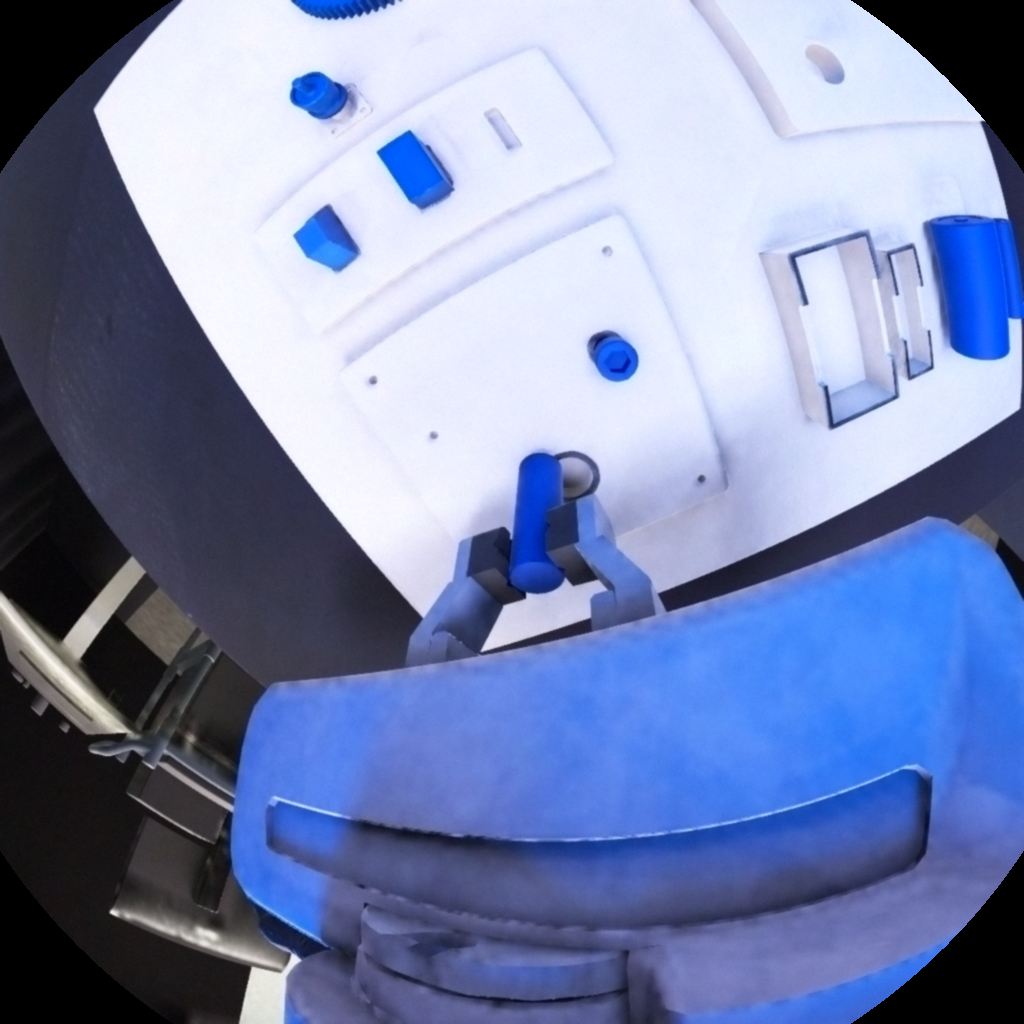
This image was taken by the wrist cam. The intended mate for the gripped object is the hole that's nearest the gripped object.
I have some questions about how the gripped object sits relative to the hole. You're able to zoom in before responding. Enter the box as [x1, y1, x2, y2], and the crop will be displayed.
[430, 380, 670, 620]
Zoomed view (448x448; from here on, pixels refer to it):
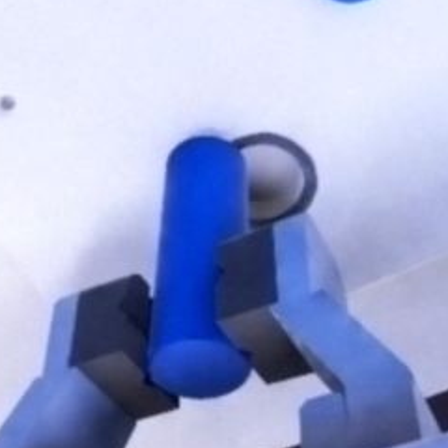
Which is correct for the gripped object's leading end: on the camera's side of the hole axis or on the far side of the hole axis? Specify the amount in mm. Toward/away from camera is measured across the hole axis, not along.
camera's side, 5.2 mm
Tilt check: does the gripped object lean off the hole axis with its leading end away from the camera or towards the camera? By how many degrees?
towards, 11.0°
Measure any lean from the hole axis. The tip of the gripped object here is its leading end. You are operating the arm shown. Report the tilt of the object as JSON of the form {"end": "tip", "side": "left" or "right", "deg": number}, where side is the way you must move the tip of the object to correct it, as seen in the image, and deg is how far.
{"end": "tip", "side": "left", "deg": 1.5}
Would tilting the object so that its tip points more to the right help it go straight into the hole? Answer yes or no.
no
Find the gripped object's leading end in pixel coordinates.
(206, 167)
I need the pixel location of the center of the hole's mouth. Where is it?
(261, 183)
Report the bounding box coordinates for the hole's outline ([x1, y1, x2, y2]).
[218, 144, 303, 220]
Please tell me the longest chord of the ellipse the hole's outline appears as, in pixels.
86 px
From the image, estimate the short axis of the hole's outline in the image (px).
76 px
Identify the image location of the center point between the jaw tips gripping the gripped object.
(197, 274)
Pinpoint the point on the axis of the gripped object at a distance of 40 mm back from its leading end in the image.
(200, 324)
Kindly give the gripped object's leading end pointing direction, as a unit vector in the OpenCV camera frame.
[0.07, -0.69, 0.72]
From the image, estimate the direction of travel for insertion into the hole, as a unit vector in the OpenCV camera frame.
[0.06, -0.54, 0.84]
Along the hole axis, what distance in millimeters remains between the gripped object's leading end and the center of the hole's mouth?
1.9 mm
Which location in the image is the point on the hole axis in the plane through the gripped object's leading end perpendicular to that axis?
(261, 188)
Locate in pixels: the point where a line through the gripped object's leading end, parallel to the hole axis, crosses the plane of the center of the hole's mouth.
(206, 163)
